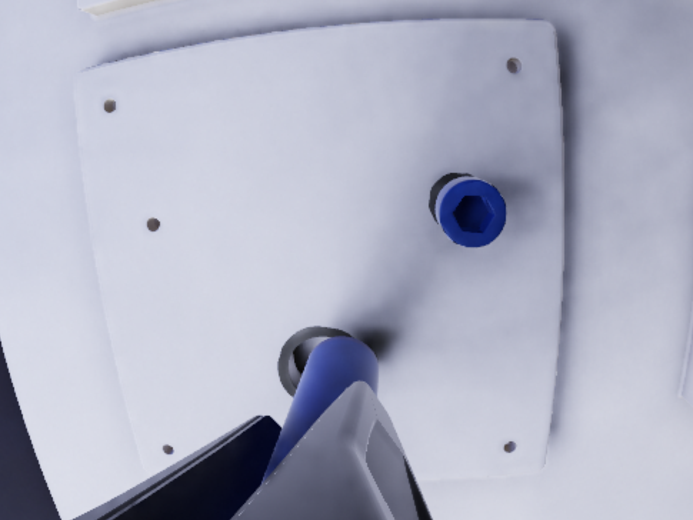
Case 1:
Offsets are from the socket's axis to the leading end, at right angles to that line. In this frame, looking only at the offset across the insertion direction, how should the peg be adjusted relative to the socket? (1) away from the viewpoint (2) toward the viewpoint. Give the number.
1
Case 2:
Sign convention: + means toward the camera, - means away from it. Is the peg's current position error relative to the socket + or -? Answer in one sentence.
The error is +.
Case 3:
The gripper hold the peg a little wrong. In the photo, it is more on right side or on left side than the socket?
Right side
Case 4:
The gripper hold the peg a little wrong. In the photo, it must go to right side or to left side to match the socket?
Left side
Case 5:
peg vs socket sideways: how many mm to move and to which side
4 mm, left
